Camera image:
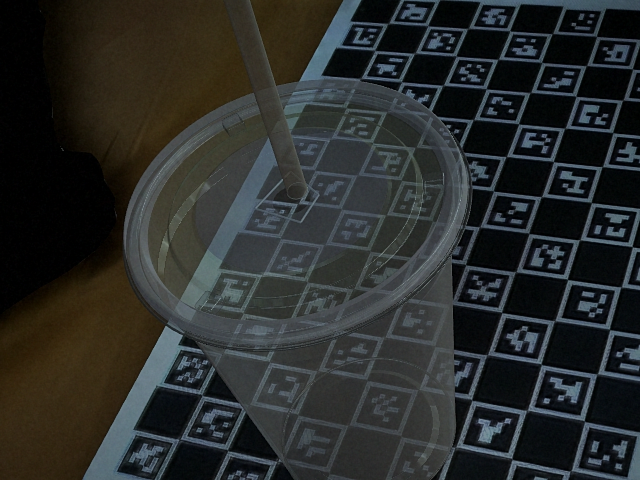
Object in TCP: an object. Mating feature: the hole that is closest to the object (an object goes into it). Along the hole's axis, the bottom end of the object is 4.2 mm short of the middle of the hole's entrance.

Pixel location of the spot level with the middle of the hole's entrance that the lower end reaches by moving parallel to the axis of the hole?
(300, 201)

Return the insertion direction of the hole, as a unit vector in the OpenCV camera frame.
[0.20, 0.65, 0.73]

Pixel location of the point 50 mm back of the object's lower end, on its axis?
(259, 70)

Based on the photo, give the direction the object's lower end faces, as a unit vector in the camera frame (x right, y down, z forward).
[0.17, 0.56, 0.81]

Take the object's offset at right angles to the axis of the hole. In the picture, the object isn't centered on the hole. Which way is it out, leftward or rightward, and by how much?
Rightward, 3.3 mm

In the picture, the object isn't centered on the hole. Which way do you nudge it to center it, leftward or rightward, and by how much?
Leftward, 3.3 mm

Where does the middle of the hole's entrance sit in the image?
(286, 196)

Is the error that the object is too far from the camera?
No

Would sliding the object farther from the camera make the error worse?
No

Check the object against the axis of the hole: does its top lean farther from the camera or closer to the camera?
Closer

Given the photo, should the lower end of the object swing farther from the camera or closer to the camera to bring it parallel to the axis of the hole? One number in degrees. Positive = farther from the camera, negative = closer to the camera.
-7.3

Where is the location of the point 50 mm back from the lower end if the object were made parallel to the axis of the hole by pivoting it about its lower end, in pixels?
(254, 53)

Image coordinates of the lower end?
(297, 191)
